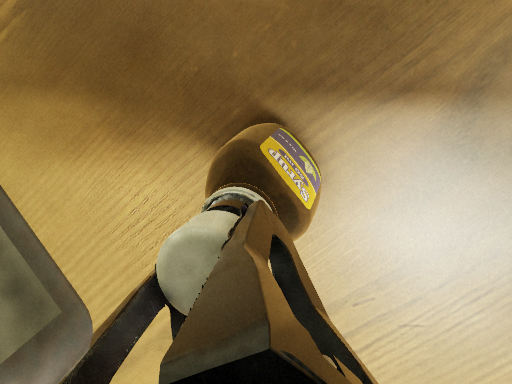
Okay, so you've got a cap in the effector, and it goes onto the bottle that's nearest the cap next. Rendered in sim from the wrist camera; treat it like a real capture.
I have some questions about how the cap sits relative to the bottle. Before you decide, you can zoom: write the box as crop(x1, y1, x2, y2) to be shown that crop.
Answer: crop(160, 140, 330, 310)
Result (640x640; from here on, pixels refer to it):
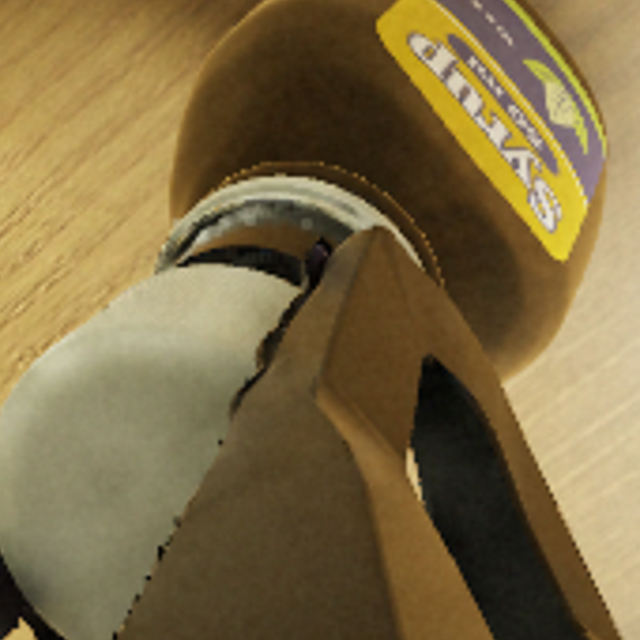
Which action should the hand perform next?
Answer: Tilt the cap's tail end 3 deg right and 4 deg toward the bottom of the picture, pivoting on its leading end. Move the cap 4 mm left and 3 mm toward the bottom of the picture. Then push it straight on.
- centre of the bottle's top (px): [252, 371]
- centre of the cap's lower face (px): [229, 438]
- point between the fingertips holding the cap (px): [243, 386]
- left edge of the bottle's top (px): [127, 358]
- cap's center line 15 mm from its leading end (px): [158, 509]
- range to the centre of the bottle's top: 17.1 cm
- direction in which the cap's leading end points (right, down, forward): [0.29, -0.23, 0.93]
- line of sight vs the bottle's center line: 29 deg
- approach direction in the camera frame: [0.23, -0.30, 0.92]
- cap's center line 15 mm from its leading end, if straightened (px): [168, 524]
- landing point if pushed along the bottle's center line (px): [294, 347]
